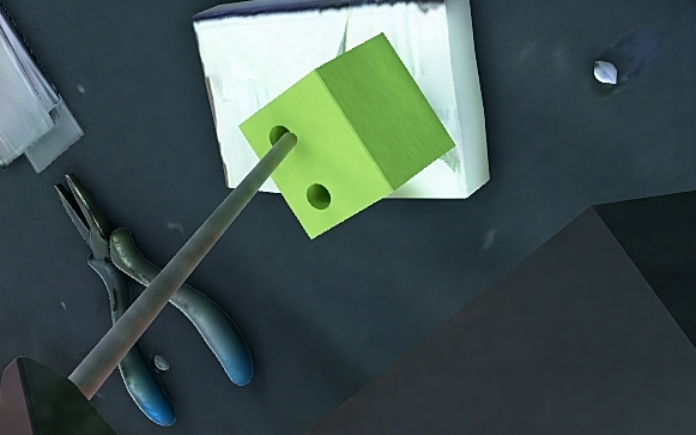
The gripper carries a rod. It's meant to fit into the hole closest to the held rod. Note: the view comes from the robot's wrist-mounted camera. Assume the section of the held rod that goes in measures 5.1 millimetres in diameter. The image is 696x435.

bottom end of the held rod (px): (289, 139)
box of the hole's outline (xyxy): [269, 125, 293, 152]
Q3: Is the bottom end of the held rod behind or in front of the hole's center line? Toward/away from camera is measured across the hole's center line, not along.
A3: in front
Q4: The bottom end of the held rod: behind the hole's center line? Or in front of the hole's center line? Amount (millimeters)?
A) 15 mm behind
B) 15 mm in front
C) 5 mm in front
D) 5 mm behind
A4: C
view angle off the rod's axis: 15 degrees
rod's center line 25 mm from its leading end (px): (275, 156)
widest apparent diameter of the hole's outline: 29 px
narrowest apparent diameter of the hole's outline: 23 px
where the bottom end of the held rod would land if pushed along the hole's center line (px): (294, 136)
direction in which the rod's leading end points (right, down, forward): [0.32, -0.33, 0.89]
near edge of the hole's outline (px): (291, 133)
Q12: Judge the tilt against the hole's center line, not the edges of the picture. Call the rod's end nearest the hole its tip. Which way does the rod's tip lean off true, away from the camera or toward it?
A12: Away
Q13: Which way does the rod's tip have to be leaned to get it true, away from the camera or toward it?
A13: Toward
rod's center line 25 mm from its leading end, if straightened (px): (245, 166)
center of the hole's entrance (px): (281, 139)
